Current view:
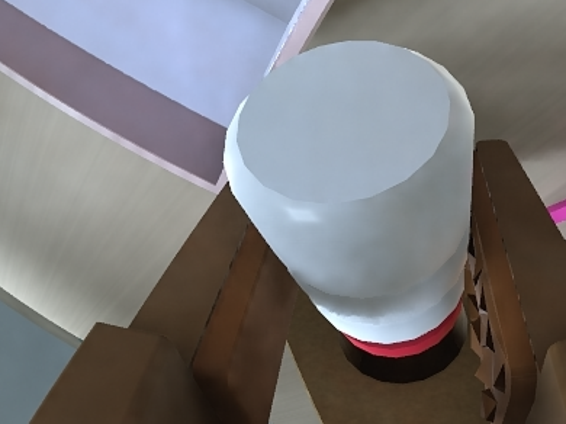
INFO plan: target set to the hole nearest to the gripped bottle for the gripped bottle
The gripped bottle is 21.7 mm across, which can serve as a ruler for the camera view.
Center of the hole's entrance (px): [401, 325]
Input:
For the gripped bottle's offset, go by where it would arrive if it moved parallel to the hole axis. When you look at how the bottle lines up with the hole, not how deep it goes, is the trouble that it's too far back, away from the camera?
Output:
No
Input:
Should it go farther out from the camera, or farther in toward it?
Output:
Farther out from the camera, 3.1 mm.
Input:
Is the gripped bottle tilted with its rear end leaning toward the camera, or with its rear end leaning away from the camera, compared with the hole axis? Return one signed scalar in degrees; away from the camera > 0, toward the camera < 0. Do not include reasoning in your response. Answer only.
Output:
-12
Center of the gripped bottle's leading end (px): [396, 296]
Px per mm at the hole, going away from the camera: 4.5
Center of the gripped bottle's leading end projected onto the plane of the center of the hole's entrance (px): [405, 338]
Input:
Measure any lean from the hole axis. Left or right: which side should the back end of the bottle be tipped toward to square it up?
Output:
Right
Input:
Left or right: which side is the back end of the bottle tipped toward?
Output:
Left
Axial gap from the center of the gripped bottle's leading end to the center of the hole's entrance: 15.8 mm
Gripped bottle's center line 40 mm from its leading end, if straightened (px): [355, 82]
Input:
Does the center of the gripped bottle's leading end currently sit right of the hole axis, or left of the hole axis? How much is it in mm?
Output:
Right, 0.1 mm
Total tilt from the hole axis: 12°
